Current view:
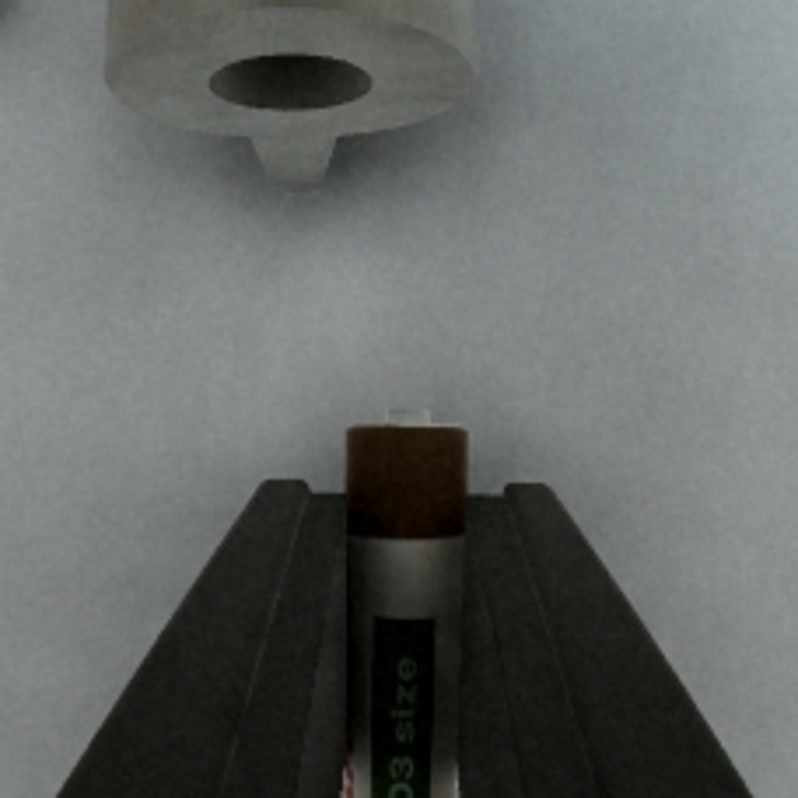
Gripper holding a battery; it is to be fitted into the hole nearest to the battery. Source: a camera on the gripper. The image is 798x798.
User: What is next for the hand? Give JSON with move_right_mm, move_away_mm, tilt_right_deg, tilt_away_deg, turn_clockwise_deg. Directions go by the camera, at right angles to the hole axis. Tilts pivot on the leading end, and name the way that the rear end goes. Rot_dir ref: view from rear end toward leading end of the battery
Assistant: {"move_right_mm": -9.3, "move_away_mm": -2.3, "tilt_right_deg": 1, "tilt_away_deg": -1, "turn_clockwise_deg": 0}
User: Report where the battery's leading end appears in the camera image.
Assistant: [407, 408]
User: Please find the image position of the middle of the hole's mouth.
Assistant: [290, 84]
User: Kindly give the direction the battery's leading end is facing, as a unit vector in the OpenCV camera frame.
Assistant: [0.01, -0.98, -0.19]
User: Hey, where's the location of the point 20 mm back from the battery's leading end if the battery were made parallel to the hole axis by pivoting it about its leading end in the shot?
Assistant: [405, 647]
